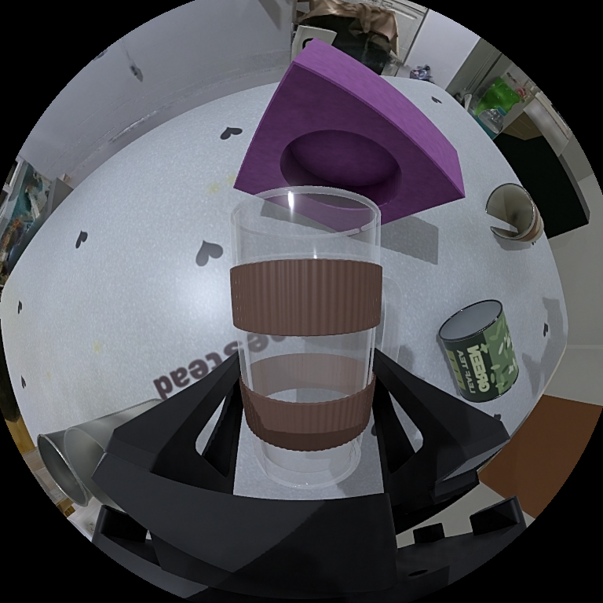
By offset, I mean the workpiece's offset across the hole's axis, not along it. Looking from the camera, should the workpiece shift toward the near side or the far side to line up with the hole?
Far side

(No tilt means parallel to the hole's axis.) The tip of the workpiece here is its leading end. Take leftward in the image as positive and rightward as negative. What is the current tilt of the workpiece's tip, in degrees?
14.1°

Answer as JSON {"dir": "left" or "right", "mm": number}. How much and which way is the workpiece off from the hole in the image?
{"dir": "left", "mm": 13.4}

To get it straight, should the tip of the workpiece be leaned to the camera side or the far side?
Lean it 9.3° to the far side.

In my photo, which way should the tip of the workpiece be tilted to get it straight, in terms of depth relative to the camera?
Away from the camera
